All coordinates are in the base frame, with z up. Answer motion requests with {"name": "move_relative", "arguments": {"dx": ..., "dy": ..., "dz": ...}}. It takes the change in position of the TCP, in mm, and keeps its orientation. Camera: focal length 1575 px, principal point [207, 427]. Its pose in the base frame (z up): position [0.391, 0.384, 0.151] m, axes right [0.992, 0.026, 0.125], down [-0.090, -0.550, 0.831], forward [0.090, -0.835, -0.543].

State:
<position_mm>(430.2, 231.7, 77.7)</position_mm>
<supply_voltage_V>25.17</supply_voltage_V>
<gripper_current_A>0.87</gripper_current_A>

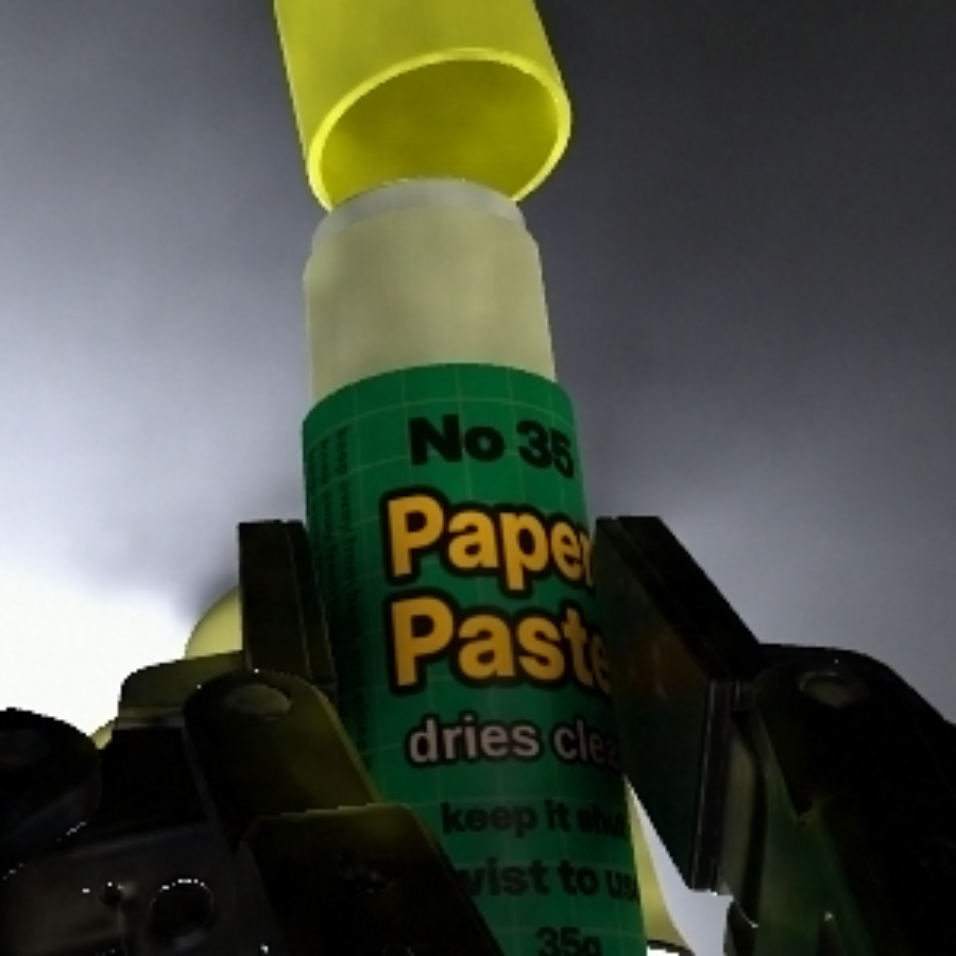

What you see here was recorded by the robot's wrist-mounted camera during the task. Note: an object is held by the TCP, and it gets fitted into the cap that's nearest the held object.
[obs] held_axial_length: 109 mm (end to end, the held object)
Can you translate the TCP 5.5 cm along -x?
{"name": "move_relative", "arguments": {"dx": -55.0, "dy": 0.0, "dz": 0.0}}
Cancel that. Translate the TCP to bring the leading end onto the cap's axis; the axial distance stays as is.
{"name": "move_relative", "arguments": {"dx": 2.4, "dy": 8.6, "dz": 0.0}}
